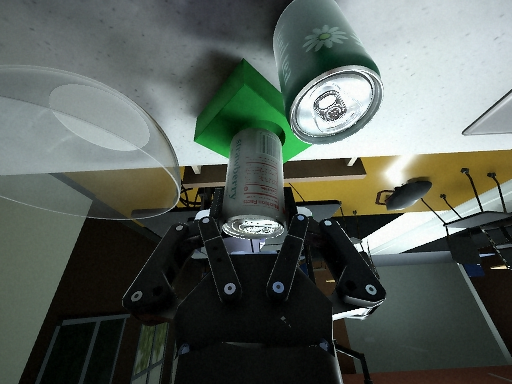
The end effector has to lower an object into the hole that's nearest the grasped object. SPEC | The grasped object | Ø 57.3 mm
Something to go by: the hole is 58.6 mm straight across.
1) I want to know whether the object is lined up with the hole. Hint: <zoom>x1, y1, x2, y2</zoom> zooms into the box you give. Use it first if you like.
<zoom>160, 80, 340, 260</zoom>
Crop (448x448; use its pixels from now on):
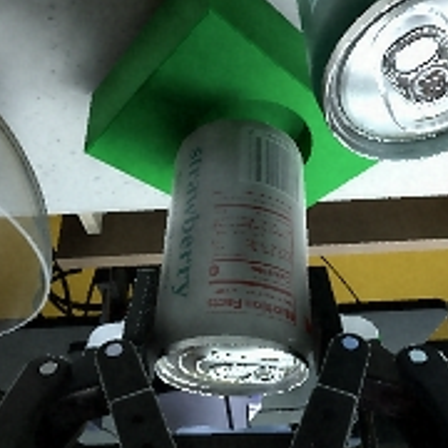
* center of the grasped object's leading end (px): [239, 155]
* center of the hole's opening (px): [249, 150]
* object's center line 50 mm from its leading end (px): [236, 245]
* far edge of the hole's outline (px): [251, 191]
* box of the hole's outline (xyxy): [186, 99, 312, 191]
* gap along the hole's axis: 4 mm
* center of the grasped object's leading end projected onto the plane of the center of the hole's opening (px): [239, 149]
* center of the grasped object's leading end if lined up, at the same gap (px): [249, 156]
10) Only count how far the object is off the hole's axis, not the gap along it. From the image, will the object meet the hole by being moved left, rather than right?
No
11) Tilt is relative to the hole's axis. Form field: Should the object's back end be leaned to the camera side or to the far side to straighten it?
The back end should be leaned 2° to the far side.
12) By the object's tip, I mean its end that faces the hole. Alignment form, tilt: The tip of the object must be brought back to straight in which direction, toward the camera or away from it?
The tip must be brought back 2° toward the camera.
